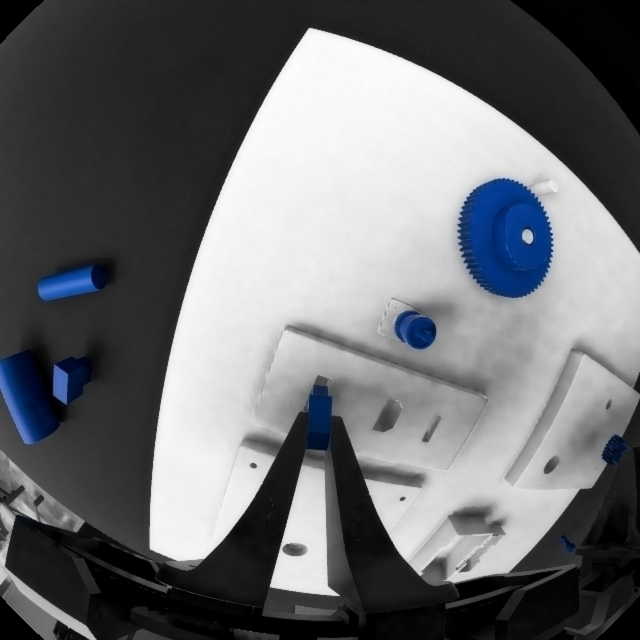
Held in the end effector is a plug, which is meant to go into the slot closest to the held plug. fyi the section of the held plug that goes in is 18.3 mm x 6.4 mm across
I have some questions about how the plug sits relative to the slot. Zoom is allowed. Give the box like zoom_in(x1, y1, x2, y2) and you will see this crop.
zoom_in(260, 360, 370, 470)
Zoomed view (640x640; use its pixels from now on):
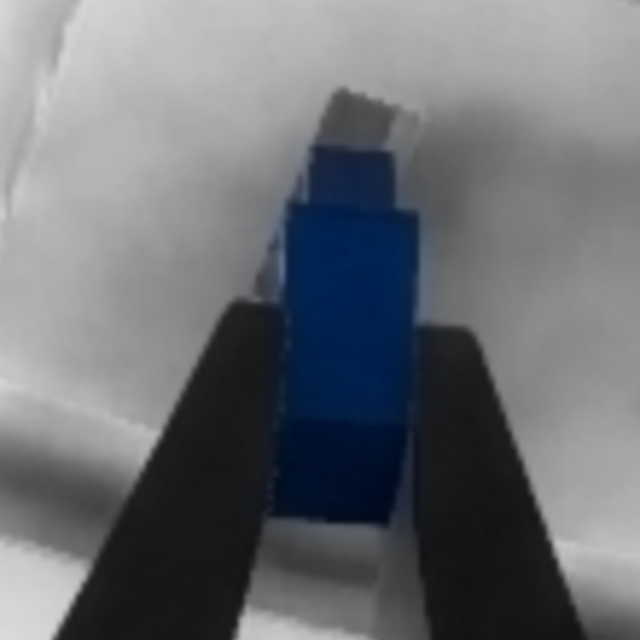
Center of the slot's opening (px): [337, 209]
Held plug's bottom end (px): [340, 244]
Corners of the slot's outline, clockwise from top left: [336, 86], [427, 117], [338, 323], [250, 296]
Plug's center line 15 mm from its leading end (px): [337, 367]
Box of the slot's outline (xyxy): [250, 86, 427, 323]
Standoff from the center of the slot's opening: 2.5 mm
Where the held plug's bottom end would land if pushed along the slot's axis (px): [338, 231]
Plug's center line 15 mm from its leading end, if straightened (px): [350, 337]

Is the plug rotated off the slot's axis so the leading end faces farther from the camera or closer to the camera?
Closer

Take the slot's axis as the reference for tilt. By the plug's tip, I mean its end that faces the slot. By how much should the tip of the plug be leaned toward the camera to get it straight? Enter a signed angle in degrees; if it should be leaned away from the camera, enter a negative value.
-9°

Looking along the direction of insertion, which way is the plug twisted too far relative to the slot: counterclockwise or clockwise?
counterclockwise

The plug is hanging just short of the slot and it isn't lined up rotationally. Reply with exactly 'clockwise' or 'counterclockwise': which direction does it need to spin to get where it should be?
clockwise

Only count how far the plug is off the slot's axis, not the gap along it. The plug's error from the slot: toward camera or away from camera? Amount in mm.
Away from camera, 2.0 mm.
